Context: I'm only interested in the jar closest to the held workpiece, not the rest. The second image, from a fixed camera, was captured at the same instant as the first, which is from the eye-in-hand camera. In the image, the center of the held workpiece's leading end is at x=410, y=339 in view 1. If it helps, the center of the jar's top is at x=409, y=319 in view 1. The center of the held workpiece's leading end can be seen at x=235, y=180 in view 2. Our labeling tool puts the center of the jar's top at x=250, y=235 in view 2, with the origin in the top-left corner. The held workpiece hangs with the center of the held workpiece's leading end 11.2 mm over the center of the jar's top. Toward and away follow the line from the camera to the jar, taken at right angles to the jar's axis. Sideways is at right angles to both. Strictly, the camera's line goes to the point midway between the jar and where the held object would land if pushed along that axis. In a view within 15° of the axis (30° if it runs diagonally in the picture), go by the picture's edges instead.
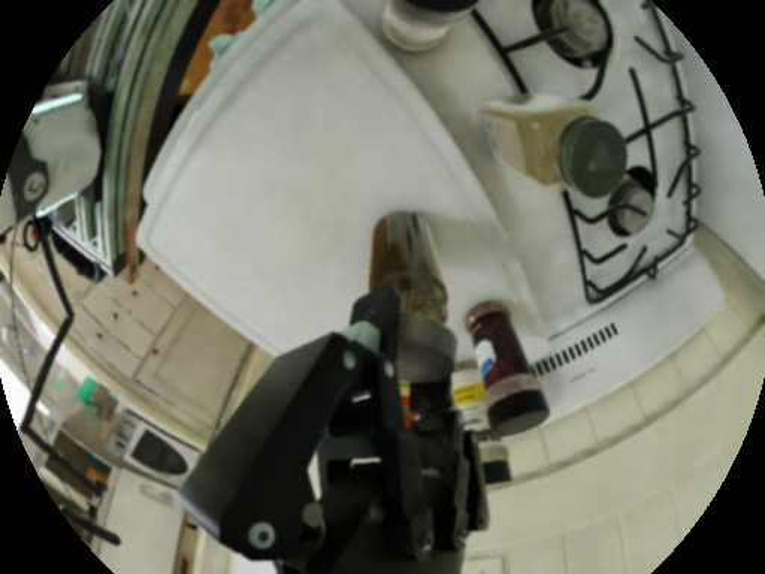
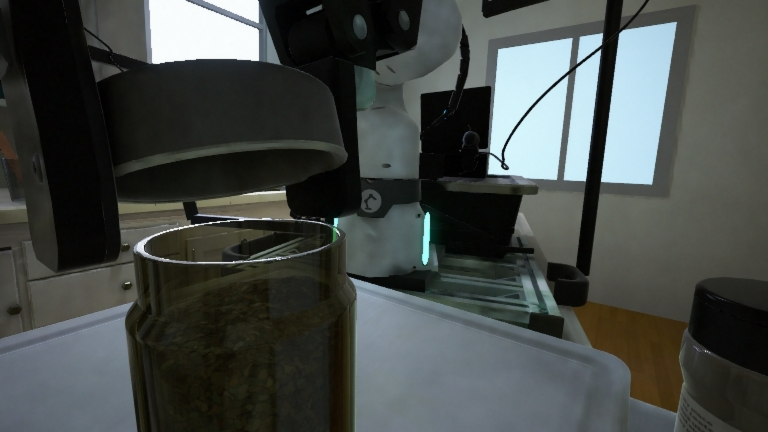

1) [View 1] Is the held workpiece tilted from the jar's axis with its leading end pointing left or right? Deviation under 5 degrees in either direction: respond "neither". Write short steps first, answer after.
Leading end at x=410, y=339
10 mm back along its center line: x=407, y=357
If it were straight, that would be at x=412, y=356
The difference has a component of 5.3 px left
At about 2.18 px/mm, that's 5.3 / 2.18 = 2.4 mm
Its tail end leans asin(2.4 / 10) = 14° that way, so its leading end points right
Answer: right

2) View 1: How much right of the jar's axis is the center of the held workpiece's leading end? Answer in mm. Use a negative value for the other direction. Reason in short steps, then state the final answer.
Leading end at x=410, y=339, jar at x=409, y=319
Gap along the axis ≈ 11.2 mm
Pushed straight on, it lands at x=409, y=322
Its miss has a component of 0.4 px left
Scale that way ≈ 1.98 px/mm
Offset = 0.4 / 1.98 = 0.2 mm
Answer: -0.2

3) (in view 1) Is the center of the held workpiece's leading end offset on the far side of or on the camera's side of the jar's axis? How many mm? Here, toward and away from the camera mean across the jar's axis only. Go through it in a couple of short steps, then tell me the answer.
View 1: leading end at x=410, y=339, jar at x=409, y=319
View 2: leading end at x=235, y=180, jar at x=250, y=235
Let g be the gap along the axis, d the offset away from view 1's camera, and s the offset to the right in view 1
s ≈ -0.2 mm
In view 1 it looks 9.6 mm out along the axis: 0.73 g + 0.69 d = 9.6
In view 2 it looks -2.2 mm across the axis (right is positive): -1.0 d + 0.03 s = -2.2
Solving: g = 11.1 mm, d = 2.2 mm
Answer: far side, 2.2 mm

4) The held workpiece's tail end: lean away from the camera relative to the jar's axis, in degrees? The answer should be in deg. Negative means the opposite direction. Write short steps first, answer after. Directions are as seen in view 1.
Leading end at x=410, y=339
10 mm back along its center line: x=407, y=357
If it were straight, that would be at x=412, y=356
The difference has a component of 1.8 px away from the camera
At about 1.26 px/mm, that's 1.8 / 1.26 = 1.4 mm
Its tail end leans asin(1.4 / 10) = 8° that way, so its leading end points towards the camera
Answer: +8
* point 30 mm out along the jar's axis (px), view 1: x=413, y=369
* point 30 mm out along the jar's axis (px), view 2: x=242, y=81
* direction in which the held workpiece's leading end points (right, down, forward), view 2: [0.21, 0.98, 0.00]
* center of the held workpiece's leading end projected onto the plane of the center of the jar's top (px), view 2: x=238, y=235
